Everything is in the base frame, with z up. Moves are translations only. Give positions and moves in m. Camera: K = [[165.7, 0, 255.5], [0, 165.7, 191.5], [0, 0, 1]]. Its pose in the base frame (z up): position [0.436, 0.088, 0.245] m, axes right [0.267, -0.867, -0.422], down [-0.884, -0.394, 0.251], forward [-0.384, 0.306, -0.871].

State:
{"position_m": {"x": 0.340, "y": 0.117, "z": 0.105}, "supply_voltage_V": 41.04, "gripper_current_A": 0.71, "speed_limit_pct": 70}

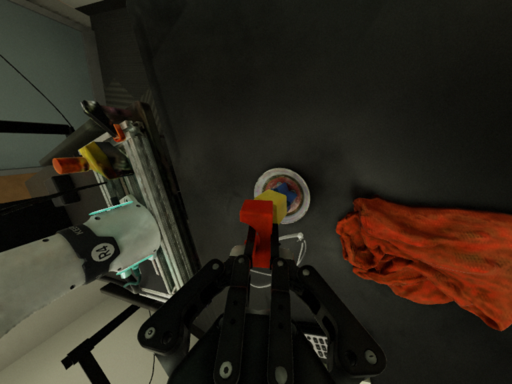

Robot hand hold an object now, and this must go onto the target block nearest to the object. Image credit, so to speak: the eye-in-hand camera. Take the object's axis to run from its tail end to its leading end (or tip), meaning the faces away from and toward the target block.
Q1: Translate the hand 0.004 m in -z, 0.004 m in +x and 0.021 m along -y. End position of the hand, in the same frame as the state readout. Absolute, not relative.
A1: {"x": 0.344, "y": 0.096, "z": 0.101}

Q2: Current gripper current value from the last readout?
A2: 0.71 A
